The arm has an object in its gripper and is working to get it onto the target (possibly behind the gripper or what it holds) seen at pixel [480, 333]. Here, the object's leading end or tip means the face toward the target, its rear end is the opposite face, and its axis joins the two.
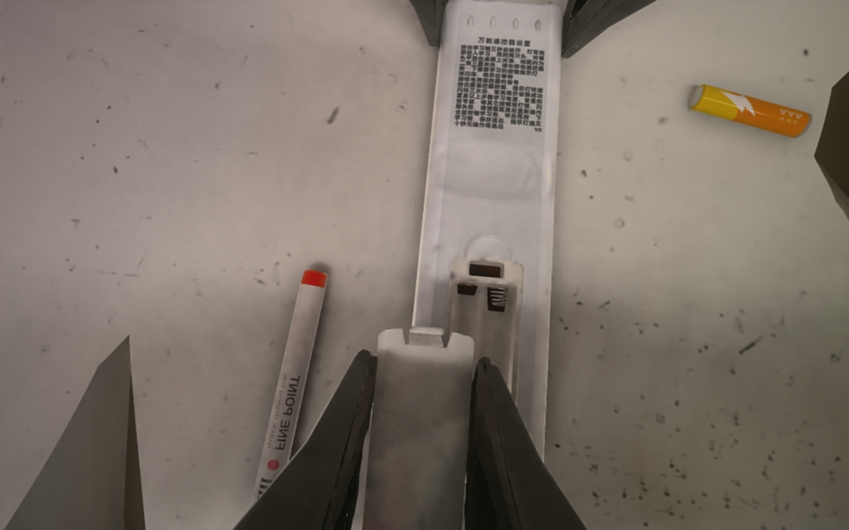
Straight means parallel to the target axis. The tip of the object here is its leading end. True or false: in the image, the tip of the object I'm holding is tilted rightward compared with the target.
False
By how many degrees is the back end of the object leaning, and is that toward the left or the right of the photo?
4°, toward the right.
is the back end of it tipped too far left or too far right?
right
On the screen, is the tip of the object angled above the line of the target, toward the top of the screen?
Yes
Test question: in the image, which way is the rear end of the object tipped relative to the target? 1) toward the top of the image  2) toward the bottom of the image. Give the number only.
2
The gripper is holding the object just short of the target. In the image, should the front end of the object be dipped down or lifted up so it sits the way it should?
down
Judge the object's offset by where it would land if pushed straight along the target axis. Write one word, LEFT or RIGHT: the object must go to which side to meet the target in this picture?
RIGHT
